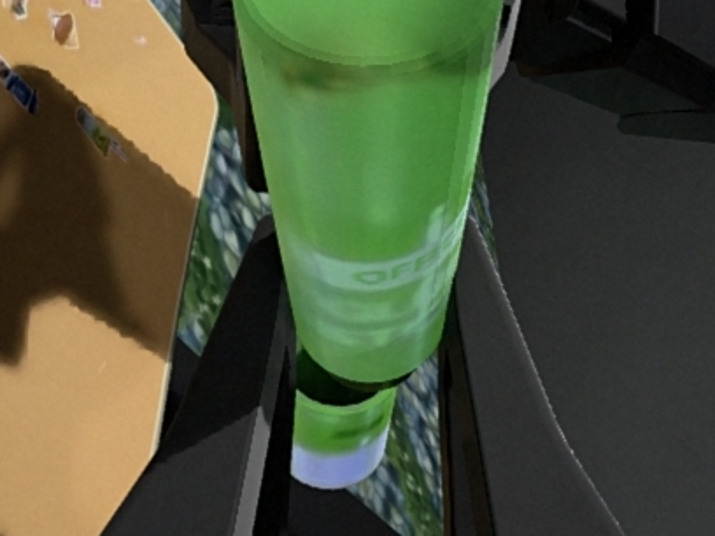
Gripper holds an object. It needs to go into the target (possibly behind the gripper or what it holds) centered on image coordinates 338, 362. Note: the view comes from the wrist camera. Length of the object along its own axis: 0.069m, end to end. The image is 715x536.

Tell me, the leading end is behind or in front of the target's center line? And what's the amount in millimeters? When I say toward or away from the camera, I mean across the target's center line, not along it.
in front, 5.1 mm
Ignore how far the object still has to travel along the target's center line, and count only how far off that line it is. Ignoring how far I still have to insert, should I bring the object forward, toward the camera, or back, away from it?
I should bring it back.
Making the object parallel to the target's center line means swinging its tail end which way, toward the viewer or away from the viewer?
away
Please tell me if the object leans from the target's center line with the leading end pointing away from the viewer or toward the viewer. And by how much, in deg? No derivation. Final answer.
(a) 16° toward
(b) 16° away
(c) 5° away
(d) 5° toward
b
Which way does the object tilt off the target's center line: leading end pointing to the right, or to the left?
right
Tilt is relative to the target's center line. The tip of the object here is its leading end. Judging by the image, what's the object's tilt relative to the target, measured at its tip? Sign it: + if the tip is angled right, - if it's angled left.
4°
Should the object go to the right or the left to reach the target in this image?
The left
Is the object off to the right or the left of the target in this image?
The right
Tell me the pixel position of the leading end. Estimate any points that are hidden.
[370, 340]
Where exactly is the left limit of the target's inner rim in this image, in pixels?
[285, 355]
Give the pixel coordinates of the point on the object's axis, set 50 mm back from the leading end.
[369, 125]
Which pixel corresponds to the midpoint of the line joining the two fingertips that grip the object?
[367, 238]
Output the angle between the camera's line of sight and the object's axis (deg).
21°
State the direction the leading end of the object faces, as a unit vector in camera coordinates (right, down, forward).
[0.02, 0.57, 0.82]
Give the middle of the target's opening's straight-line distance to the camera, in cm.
13.1 cm
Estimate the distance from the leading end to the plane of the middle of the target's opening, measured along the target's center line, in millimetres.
13.0 mm
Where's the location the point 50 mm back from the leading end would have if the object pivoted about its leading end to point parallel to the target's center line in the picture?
[414, 23]
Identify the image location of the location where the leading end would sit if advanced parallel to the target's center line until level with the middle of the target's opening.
[363, 393]
